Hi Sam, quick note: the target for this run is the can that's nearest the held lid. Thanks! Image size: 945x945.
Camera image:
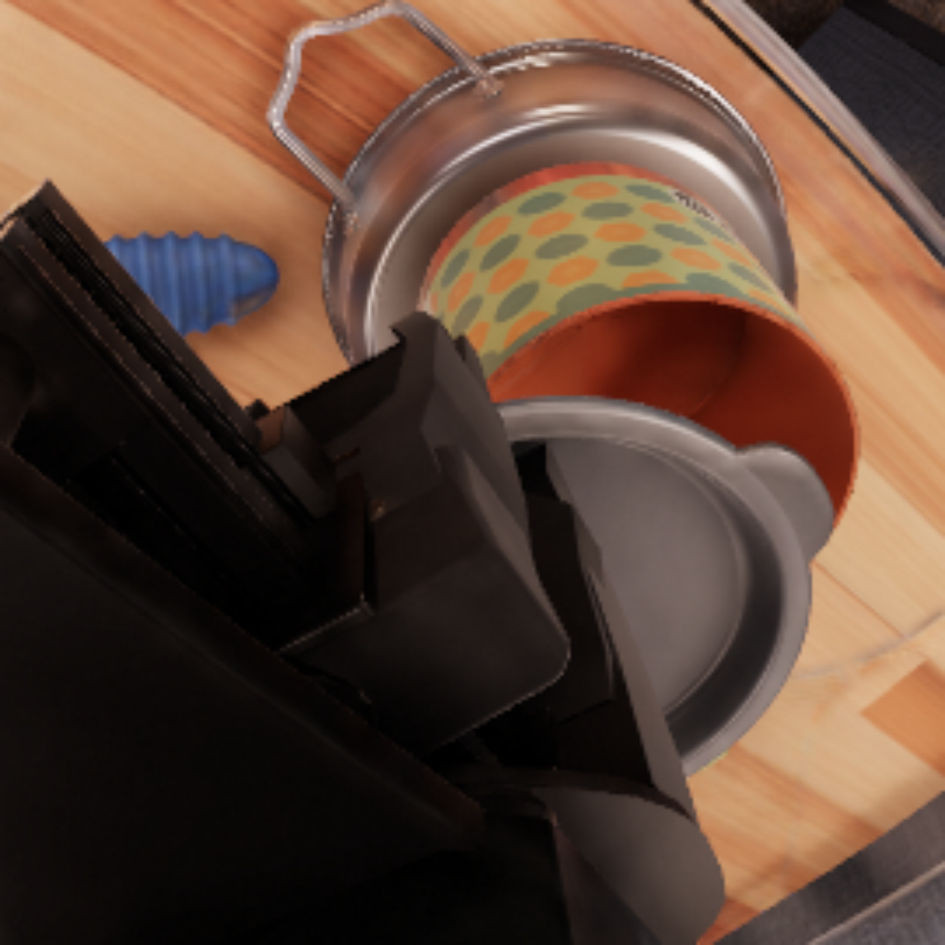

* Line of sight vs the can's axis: 37.9°
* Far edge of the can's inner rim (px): (690, 631)
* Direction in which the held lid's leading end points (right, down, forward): [-0.10, -0.68, 0.72]
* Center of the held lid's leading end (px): (534, 613)

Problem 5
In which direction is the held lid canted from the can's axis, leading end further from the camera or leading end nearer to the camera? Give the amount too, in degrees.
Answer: 1.0° further
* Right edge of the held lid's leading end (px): (747, 551)
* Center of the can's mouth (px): (658, 487)

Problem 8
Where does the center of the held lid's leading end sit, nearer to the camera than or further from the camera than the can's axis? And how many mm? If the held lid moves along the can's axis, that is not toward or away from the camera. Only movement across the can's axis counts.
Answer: 9.9 mm nearer

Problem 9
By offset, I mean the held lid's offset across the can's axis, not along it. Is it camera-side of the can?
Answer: Yes.

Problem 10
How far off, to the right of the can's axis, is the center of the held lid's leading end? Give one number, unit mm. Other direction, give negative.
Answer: -20.4

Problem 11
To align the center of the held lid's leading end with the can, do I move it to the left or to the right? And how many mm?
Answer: 20.4 mm right
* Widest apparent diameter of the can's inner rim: 413 px
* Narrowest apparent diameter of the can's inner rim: 329 px
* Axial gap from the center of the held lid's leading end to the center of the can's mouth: 30.0 mm
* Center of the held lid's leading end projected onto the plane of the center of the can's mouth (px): (506, 473)
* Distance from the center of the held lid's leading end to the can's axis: 22.6 mm
